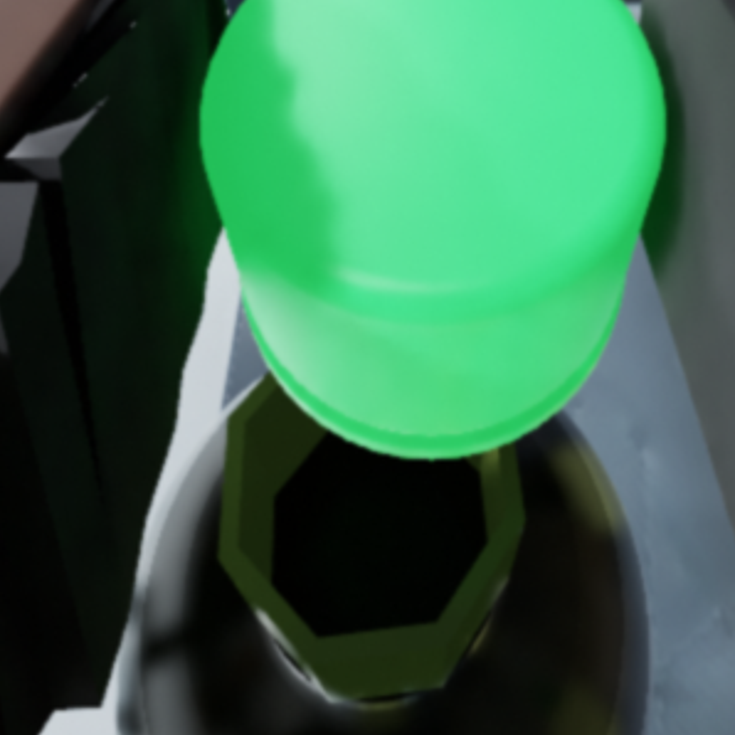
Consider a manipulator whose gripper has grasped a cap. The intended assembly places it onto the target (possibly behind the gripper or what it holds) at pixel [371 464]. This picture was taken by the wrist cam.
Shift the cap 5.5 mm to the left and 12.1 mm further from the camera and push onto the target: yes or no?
No. That move goes the wrong way. Tilt the cap's top 3° further from the camera, pivoting on its lower end. Shift the cap 5.5 mm to the left and 12.1 mm nearer to the camera. Then guide it straight on.
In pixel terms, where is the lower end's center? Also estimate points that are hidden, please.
[433, 245]
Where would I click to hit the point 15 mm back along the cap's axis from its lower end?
[433, 153]
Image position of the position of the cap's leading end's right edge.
[617, 233]
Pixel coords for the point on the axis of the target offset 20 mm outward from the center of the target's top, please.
[359, 366]
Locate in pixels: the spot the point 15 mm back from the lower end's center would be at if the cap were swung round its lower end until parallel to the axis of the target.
[435, 142]
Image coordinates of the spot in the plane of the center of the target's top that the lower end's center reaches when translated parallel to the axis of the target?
[432, 306]
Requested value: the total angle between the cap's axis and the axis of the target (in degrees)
3°
